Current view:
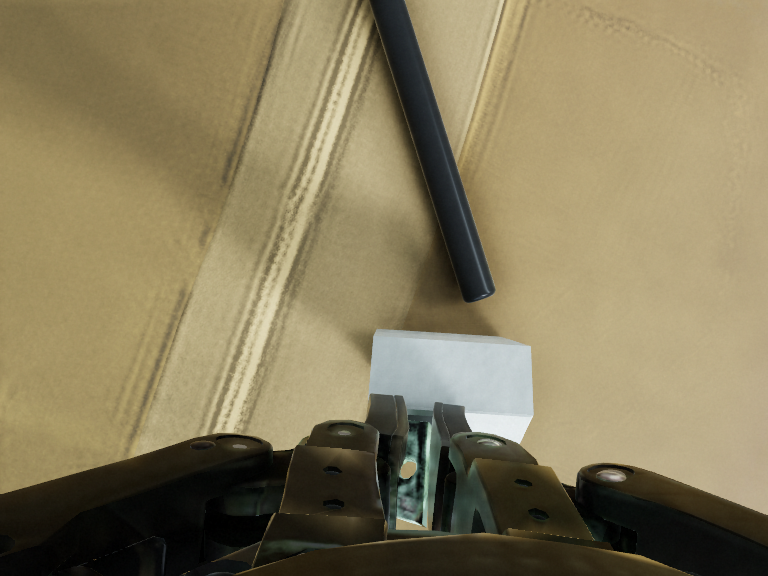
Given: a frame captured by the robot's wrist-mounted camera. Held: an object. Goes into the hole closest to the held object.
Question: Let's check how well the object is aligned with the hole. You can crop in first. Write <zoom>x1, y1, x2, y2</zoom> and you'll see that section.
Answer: <zoom>320, 370, 490, 540</zoom>
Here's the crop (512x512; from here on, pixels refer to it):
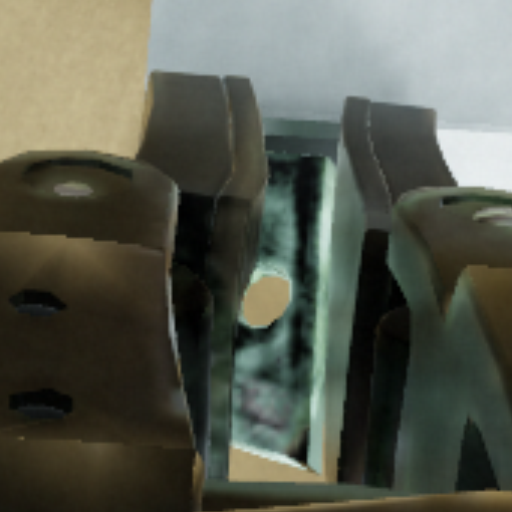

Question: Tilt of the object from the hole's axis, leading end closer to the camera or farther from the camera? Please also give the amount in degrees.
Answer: closer, 1°

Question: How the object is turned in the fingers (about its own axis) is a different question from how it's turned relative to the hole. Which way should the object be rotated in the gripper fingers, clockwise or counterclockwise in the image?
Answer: Clockwise

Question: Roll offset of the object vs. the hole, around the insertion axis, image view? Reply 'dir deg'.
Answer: ccw 20

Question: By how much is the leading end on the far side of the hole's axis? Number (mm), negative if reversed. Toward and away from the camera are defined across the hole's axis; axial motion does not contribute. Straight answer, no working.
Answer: -3

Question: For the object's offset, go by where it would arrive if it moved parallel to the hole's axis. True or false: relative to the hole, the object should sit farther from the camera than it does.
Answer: True
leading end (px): [274, 148]
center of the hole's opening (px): [271, 149]
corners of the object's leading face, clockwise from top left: [211, 145], [326, 138], [337, 152], [223, 158]
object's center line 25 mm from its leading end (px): [255, 462]
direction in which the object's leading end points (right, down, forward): [0.07, -0.86, 0.50]
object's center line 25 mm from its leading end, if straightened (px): [258, 461]
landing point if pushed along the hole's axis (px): [275, 136]
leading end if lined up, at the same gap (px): [271, 160]
